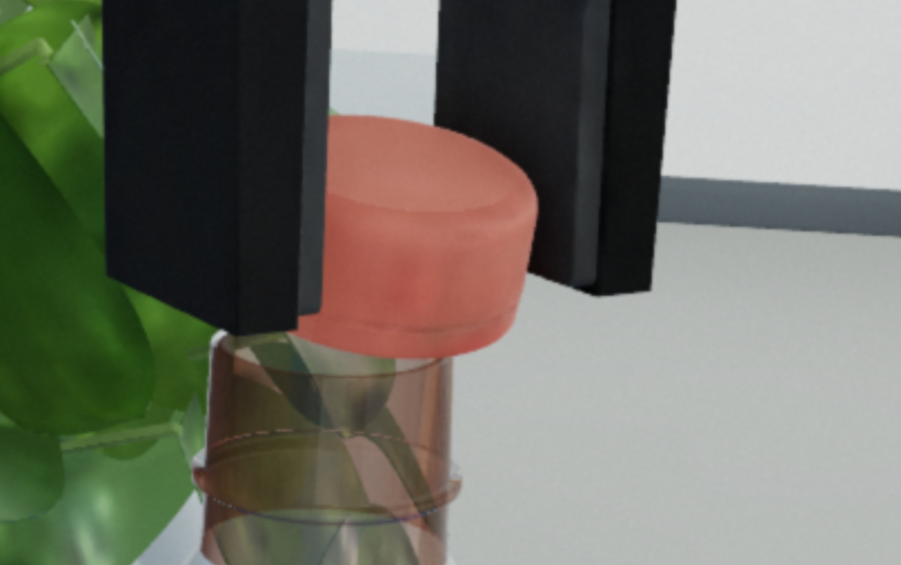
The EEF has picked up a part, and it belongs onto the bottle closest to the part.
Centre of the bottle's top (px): (332, 345)
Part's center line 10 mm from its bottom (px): (387, 207)
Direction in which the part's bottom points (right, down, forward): [-0.13, 0.92, 0.37]
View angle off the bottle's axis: 75 degrees
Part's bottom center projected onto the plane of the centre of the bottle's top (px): (369, 354)
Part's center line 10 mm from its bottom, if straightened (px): (377, 201)
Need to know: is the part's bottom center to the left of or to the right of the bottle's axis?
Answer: Right
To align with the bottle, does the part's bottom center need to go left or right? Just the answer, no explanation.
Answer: Left
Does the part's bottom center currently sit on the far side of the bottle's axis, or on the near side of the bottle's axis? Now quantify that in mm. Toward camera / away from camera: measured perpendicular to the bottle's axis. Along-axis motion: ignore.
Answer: Near side, 2.8 mm
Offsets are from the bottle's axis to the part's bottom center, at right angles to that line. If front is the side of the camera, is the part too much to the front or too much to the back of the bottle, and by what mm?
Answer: Too much to the front, 2.8 mm.
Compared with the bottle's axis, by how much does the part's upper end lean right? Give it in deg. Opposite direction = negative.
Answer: 6
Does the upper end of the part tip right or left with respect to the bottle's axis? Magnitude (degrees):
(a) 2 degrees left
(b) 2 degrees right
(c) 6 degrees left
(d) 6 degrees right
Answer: d
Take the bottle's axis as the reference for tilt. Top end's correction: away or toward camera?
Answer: away
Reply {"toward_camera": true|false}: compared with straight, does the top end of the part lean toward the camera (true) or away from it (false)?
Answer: {"toward_camera": true}
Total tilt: 11 degrees
